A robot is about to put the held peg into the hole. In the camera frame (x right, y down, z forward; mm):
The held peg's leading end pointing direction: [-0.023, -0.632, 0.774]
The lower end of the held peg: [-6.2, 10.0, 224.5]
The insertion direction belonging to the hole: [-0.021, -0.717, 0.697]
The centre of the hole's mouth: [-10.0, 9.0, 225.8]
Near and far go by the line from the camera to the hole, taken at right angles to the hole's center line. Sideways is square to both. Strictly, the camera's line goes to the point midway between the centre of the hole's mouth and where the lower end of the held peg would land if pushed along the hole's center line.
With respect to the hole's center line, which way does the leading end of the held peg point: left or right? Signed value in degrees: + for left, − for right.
0
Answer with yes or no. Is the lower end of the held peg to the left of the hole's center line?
No
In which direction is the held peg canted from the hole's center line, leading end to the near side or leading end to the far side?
Far side
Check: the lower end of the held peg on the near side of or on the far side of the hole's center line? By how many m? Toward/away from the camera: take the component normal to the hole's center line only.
Near side, 0.0003 m
